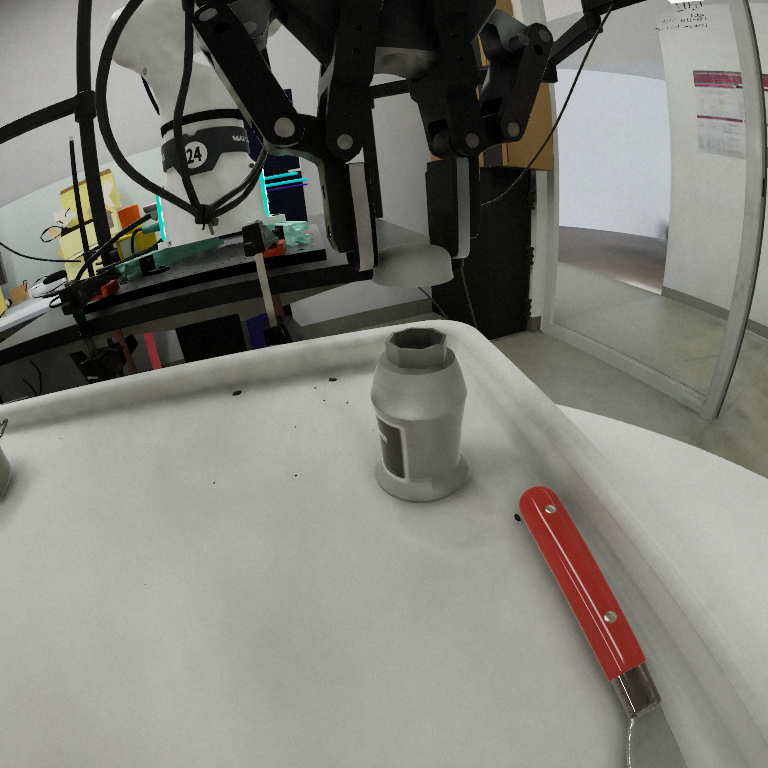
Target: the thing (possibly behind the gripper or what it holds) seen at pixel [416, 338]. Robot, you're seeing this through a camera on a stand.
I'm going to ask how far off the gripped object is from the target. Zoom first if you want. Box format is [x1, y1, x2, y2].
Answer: [320, 210, 500, 390]
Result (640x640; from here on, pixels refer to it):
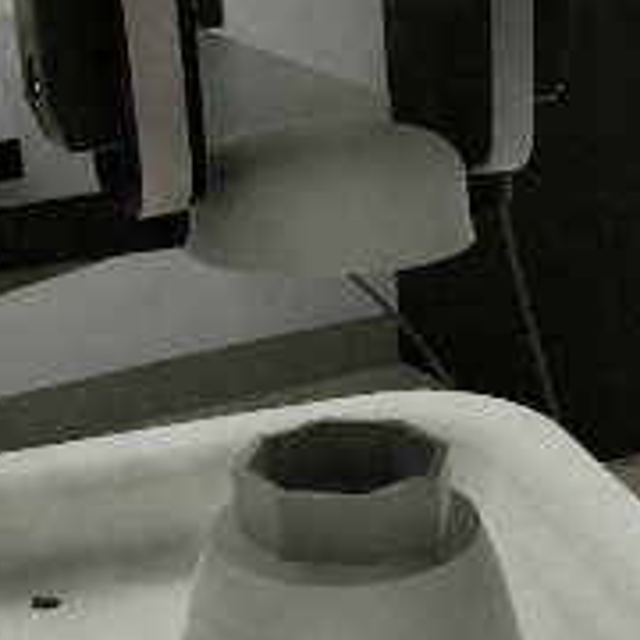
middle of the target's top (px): (342, 455)
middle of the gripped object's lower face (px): (330, 237)
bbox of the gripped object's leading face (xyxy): [185, 206, 474, 276]
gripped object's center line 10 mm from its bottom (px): (325, 143)
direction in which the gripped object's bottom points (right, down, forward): [0.07, 0.87, 0.50]
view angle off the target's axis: 67°
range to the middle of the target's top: 14.6 cm
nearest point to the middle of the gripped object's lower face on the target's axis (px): (330, 243)
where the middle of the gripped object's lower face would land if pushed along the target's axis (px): (342, 447)
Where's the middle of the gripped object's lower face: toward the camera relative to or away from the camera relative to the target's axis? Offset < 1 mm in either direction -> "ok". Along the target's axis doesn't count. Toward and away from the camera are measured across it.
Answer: away
